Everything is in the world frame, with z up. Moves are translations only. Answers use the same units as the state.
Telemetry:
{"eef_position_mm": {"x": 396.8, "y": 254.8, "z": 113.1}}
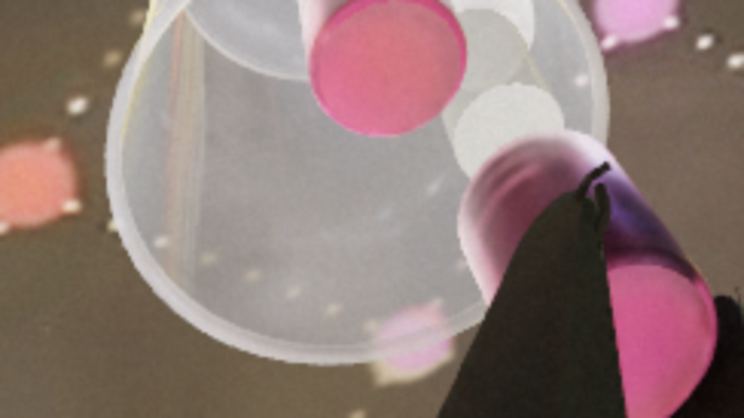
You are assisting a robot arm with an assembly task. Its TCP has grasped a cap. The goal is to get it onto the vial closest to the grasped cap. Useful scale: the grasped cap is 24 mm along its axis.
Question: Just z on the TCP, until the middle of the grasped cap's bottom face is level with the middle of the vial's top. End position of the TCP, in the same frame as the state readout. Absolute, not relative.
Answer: {"x": 396.8, "y": 254.8, "z": 94.3}
